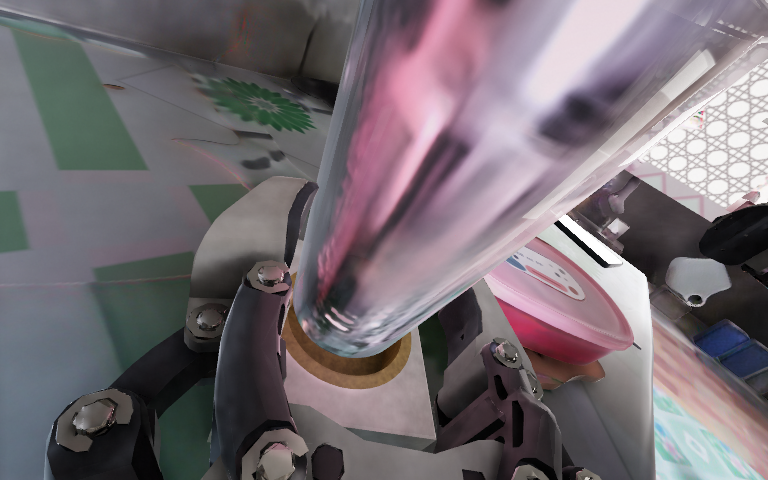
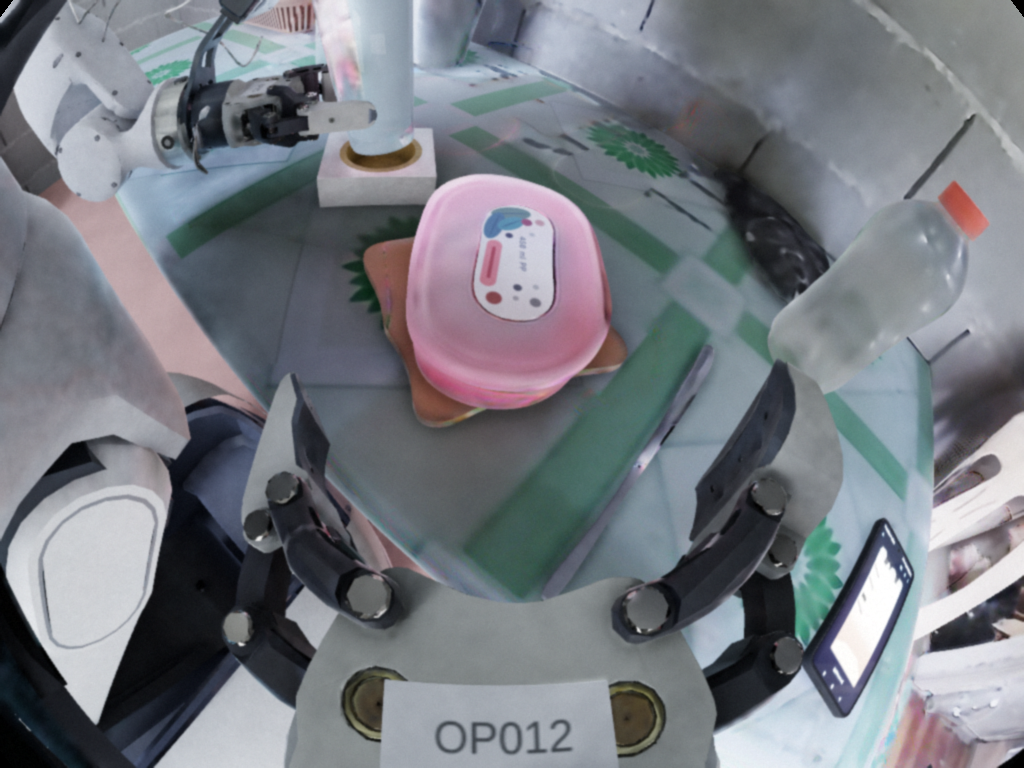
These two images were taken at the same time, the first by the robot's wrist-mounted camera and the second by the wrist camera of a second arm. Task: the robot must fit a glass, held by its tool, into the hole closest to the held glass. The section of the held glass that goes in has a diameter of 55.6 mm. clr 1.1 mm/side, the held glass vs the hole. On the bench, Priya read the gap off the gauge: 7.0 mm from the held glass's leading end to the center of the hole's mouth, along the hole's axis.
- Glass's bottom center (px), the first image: (349,304)
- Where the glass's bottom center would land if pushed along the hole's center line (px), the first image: (343,312)
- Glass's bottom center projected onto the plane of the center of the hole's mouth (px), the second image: (382,148)
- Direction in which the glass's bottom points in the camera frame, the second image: [-0.03, 0.52, 0.85]
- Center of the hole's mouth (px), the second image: (380,150)
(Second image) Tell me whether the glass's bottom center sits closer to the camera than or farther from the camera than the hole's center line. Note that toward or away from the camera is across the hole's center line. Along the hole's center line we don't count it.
Farther
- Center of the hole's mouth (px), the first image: (348,316)
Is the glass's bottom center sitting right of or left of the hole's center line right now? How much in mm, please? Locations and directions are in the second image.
Right, 1.6 mm
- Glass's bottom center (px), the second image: (383,141)
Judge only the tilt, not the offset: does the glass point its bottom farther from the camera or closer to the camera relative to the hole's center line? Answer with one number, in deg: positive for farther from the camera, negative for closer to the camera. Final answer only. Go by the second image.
-4
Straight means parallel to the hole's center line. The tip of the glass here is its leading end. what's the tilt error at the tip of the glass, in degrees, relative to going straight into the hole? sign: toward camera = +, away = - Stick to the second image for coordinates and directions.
+4°
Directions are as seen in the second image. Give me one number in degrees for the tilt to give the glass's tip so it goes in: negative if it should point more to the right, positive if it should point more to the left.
+10°
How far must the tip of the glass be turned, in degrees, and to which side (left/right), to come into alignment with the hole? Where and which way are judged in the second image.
10 degrees, left
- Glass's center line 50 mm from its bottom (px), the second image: (374,87)
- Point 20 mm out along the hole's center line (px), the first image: (365,290)
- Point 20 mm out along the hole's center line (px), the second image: (381,129)
